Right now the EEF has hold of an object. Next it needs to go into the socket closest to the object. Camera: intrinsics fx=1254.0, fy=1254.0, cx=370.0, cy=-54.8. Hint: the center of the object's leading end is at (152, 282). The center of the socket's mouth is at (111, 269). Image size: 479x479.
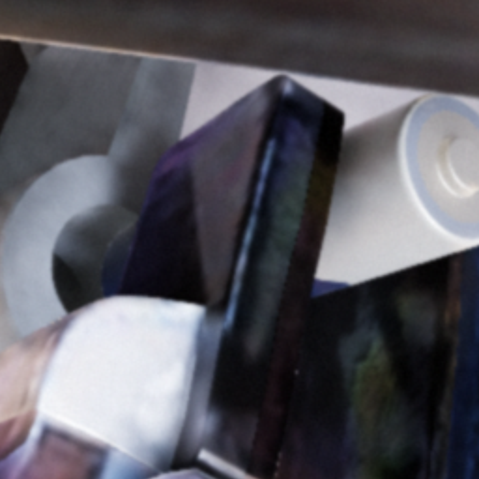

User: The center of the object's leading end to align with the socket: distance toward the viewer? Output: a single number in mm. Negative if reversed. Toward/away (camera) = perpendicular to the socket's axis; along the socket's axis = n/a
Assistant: 3.9
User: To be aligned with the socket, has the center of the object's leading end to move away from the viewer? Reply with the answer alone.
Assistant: no
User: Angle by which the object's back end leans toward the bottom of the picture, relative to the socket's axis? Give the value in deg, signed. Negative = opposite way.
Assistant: 1
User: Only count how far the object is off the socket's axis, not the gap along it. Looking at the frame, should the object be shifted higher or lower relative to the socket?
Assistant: Higher
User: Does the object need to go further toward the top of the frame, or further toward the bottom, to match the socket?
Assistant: Further toward the top
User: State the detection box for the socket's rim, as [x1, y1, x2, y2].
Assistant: [51, 204, 167, 337]
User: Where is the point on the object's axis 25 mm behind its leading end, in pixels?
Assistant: (289, 230)
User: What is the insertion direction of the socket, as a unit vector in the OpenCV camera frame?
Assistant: [-0.66, 0.40, 0.64]
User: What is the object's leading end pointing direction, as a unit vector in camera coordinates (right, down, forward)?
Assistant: [-0.67, 0.38, 0.64]
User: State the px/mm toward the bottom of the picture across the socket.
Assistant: 8.9
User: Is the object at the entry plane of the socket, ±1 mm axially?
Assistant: yes
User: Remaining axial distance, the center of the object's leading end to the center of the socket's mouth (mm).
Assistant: 0.9 mm
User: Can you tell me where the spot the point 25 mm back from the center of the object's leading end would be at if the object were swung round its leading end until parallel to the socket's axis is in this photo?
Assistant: (286, 224)
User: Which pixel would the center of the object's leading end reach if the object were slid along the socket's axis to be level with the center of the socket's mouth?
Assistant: (148, 283)
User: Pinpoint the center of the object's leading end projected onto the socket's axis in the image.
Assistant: (115, 267)
